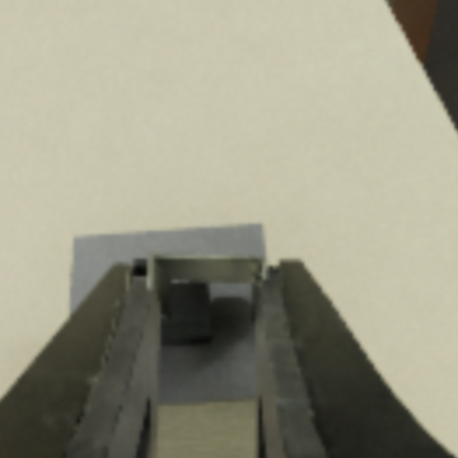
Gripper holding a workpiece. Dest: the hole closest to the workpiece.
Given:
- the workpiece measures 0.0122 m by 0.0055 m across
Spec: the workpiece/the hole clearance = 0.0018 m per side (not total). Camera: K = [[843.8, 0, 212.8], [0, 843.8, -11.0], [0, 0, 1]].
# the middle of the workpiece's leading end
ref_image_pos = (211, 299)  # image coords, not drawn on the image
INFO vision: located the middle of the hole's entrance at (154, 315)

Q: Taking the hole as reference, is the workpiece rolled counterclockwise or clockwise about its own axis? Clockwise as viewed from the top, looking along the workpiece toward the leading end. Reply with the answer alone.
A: clockwise
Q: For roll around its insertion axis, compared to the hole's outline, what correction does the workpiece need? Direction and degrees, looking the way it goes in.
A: Counterclockwise 6°
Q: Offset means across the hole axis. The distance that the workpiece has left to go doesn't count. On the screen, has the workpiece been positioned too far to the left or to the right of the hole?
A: It has been positioned too far to the right.
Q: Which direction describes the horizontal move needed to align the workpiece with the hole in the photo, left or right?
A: Left
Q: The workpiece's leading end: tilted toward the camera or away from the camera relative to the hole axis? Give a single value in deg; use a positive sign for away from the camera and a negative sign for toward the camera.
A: 21
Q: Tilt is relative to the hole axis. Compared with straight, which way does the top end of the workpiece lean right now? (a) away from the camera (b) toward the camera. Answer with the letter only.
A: b
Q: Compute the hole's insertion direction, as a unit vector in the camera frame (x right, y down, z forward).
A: [0.04, 0.69, 0.72]
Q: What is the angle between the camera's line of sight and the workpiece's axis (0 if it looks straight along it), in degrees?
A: 3°
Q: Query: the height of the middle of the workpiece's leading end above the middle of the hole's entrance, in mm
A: 3.2 mm
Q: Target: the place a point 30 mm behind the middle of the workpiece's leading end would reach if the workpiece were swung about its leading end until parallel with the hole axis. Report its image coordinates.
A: (201, 186)
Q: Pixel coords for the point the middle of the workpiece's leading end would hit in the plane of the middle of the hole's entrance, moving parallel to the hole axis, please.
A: (212, 308)
